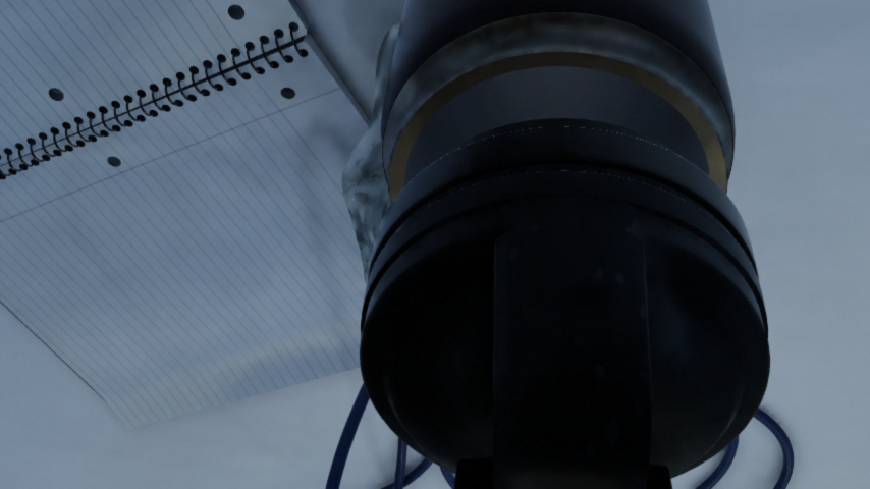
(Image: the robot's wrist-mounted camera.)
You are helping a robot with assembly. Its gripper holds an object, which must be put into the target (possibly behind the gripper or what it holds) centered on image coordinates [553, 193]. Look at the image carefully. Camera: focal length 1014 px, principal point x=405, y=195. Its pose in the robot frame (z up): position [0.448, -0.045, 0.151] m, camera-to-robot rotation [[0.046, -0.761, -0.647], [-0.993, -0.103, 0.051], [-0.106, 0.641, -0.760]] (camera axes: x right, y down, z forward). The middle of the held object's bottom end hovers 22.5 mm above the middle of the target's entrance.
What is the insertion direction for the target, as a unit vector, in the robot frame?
[0.00, 0.00, -1.00]

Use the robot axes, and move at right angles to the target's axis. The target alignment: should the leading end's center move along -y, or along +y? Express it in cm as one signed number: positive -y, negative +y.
-0.02

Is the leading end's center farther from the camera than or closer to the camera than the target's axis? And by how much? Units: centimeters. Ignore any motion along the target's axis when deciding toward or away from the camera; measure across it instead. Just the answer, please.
0.29 cm closer

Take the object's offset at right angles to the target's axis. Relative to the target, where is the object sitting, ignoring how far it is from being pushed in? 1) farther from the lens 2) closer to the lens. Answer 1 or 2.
2

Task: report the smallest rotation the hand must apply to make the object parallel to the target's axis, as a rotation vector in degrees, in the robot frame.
[0, 0, 0]

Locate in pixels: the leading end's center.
x=557, y=251

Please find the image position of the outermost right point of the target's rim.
x=710, y=192

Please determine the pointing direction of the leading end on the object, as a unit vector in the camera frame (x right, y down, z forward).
[0.11, -0.64, 0.76]

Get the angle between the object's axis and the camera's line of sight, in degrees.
43

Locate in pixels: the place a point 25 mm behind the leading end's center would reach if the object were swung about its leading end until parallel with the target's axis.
x=558, y=338

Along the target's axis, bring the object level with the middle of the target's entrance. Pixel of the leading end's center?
x=556, y=184

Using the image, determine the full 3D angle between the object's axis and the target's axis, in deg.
0

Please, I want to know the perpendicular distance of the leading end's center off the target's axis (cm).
0.29
